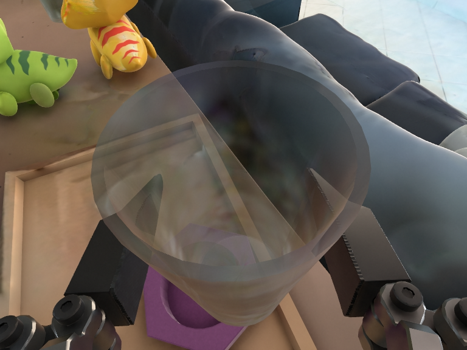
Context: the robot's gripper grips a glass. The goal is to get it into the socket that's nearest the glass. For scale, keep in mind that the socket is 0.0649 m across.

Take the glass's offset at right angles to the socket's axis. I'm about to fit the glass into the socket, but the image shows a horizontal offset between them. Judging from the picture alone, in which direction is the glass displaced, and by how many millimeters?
Right, 29.8 mm.
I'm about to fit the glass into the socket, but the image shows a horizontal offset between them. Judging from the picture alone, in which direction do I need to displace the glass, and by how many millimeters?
Left, 29.8 mm.
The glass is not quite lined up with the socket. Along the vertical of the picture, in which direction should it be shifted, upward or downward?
Upward
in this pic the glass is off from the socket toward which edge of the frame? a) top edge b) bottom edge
b
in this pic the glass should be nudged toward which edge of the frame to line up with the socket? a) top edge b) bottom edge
a
